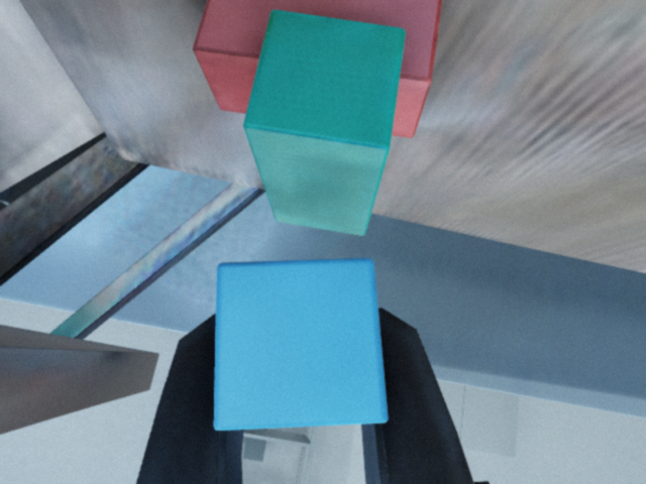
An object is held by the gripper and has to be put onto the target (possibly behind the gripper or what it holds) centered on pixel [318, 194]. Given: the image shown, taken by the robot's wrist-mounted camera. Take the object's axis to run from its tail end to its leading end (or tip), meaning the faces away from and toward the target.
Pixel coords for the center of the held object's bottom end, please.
(298, 291)
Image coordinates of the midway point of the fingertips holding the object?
(300, 329)
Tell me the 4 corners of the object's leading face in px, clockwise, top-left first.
(215, 261), (374, 256), (346, 308), (253, 312)
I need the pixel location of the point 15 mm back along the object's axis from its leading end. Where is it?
(300, 355)
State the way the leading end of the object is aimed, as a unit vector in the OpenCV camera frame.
[-0.04, -0.95, 0.30]
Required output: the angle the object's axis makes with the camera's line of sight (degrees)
79
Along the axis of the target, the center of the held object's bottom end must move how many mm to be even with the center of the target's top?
25.5 mm
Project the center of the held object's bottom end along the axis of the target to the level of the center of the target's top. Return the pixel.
(317, 194)
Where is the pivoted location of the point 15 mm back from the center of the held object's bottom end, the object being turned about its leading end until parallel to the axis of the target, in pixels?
(286, 354)
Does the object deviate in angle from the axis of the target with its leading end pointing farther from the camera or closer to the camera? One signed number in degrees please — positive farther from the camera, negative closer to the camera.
2
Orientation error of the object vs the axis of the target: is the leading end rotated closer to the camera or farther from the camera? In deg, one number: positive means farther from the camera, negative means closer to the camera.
2
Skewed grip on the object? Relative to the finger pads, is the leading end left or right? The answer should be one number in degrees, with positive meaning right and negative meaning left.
0
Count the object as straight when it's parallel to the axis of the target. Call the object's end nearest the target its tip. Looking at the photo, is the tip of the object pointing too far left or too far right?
It's pointing too far left.
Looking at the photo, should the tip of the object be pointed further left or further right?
It should be pointed further right.
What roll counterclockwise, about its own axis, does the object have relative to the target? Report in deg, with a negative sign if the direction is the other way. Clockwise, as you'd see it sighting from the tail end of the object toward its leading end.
-2
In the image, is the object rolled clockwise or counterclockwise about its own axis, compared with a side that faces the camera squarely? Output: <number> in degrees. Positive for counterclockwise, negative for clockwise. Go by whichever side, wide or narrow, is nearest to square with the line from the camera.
1
